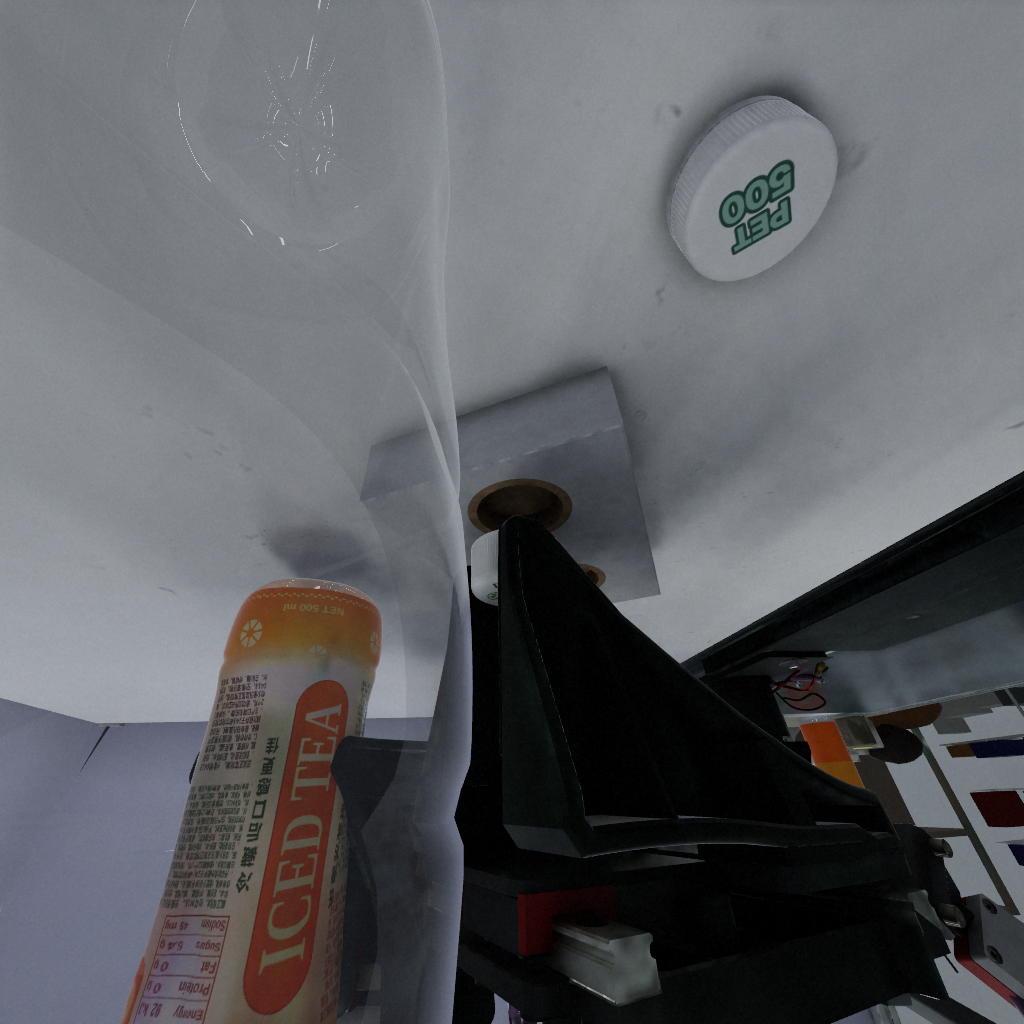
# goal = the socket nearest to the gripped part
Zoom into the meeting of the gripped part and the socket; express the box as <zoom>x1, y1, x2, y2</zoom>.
<zoom>450, 450, 630, 630</zoom>
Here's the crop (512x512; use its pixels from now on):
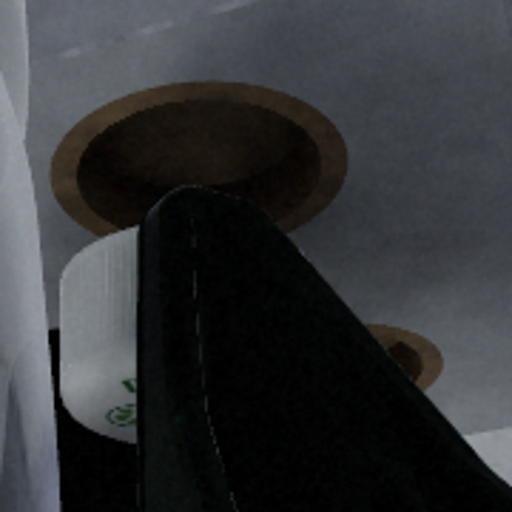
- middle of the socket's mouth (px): [199, 176]
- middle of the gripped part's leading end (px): [187, 284]
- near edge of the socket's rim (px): [195, 99]
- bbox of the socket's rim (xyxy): [77, 100, 321, 241]
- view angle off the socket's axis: 55°
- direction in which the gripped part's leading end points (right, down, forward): [-0.03, -0.83, 0.55]
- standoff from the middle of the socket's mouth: 16 mm
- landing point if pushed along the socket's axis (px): [181, 178]
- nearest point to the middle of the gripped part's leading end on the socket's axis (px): [206, 283]

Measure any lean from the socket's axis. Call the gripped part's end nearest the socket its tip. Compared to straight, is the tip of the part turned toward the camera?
Yes

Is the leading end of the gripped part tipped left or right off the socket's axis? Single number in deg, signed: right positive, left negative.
1
